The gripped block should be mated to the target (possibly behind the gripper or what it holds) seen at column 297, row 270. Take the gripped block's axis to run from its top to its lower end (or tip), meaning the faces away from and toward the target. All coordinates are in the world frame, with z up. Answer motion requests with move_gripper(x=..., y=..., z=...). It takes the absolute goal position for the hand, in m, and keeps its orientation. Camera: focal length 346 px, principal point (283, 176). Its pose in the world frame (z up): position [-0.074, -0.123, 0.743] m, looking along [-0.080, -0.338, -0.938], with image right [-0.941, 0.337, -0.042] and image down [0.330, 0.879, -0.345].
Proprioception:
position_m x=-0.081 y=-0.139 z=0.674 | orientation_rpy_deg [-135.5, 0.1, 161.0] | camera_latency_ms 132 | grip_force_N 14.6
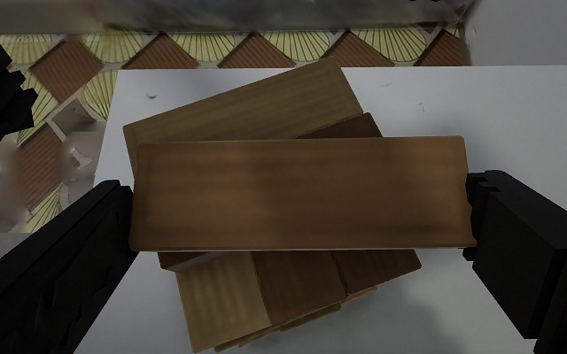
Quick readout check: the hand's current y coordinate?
-0.139 m

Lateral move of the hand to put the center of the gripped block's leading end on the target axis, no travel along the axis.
move_gripper(x=-0.076, y=-0.127, z=0.674)
